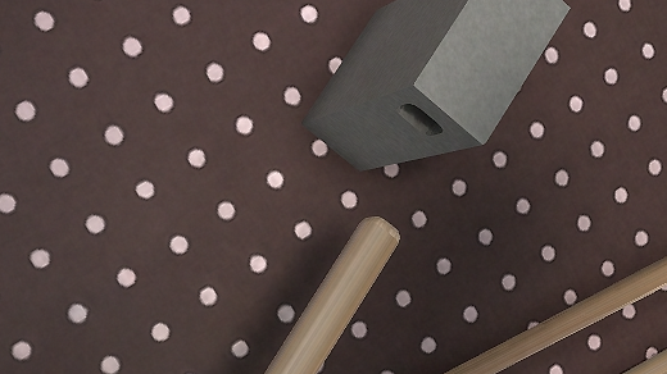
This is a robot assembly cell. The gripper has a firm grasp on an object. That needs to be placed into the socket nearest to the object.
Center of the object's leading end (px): (384,223)
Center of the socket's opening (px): (419,119)
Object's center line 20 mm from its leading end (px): (322,323)
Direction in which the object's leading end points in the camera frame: [0.51, -0.84, 0.20]
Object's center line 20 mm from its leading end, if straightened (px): (321,322)
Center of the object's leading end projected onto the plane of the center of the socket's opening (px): (451,119)

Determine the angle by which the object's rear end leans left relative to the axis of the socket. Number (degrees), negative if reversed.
0

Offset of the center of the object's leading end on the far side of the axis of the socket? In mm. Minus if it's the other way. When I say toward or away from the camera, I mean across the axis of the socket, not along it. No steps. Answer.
-8

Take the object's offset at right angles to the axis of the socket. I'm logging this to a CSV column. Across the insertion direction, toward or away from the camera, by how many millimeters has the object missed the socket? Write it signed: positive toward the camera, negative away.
8
